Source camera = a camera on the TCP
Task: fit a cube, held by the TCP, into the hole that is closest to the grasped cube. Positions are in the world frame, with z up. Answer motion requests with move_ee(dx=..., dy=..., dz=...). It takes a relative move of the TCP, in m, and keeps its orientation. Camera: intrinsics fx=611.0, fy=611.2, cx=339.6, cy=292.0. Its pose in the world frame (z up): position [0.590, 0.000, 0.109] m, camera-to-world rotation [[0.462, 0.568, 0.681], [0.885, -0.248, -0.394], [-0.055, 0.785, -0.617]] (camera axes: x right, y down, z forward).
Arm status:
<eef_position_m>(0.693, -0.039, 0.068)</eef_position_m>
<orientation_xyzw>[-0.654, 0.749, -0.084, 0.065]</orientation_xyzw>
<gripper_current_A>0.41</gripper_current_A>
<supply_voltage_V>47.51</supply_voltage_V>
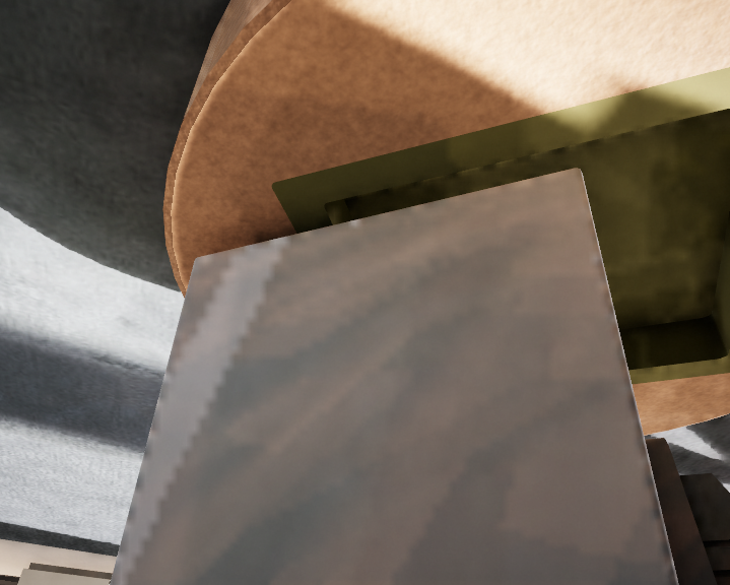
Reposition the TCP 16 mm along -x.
move_ee(dx=-0.016, dy=0.000, dz=0.000)
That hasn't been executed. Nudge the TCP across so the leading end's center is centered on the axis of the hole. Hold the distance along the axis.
move_ee(dx=0.006, dy=0.026, dz=0.000)
